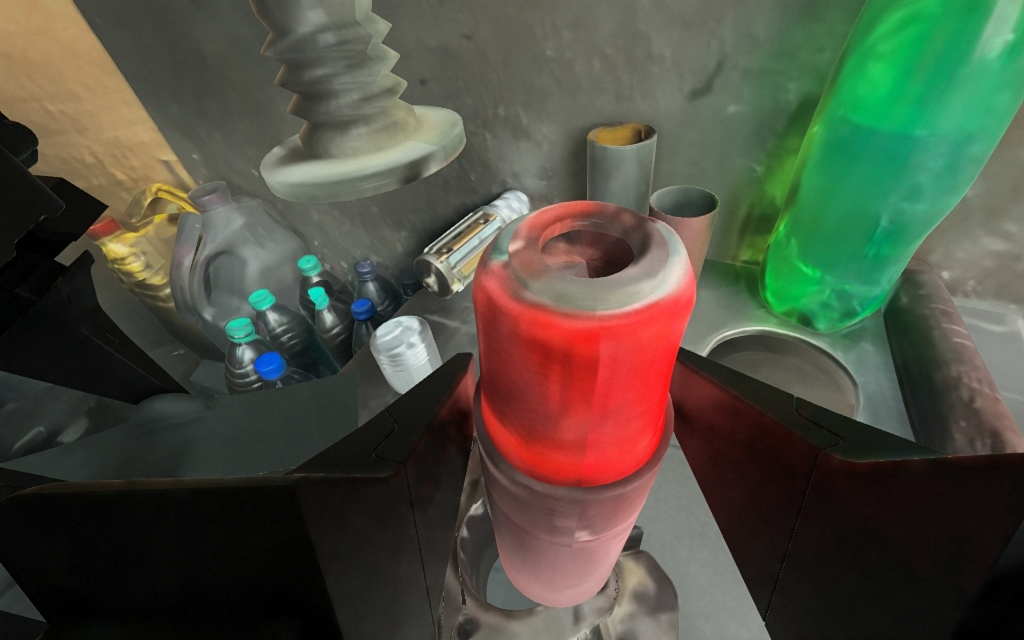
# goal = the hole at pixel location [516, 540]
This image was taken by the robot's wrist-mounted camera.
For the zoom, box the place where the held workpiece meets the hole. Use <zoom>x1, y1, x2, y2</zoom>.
<zoom>230, 130, 740, 640</zoom>
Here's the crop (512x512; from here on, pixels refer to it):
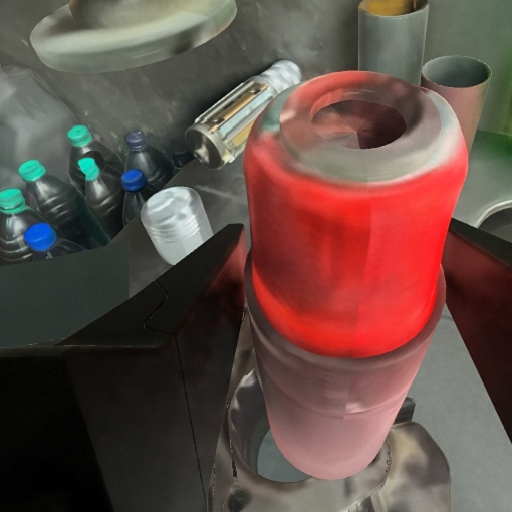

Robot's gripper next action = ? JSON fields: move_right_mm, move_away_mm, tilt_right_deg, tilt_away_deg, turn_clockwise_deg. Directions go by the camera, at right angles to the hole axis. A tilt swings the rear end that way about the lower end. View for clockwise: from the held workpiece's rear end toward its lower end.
{"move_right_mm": -15.5, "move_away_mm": 4.3, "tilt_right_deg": -5, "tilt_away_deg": 2, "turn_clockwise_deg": 0}

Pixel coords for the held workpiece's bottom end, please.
(327, 410)

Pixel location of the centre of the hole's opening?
(287, 412)

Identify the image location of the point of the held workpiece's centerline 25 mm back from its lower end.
(329, 385)

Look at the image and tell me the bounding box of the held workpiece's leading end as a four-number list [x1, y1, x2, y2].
[268, 353, 386, 479]

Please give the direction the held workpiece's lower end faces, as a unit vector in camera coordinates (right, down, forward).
[0.03, 0.71, 0.71]

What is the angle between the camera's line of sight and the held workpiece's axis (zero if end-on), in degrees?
18

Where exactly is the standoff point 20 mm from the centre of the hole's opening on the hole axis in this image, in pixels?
(281, 393)

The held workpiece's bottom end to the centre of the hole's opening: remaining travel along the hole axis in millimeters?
4 mm

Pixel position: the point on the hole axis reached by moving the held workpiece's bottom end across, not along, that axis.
(286, 408)

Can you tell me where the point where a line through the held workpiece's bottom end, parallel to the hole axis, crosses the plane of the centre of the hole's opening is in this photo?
(327, 413)

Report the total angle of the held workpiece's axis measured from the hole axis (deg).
5
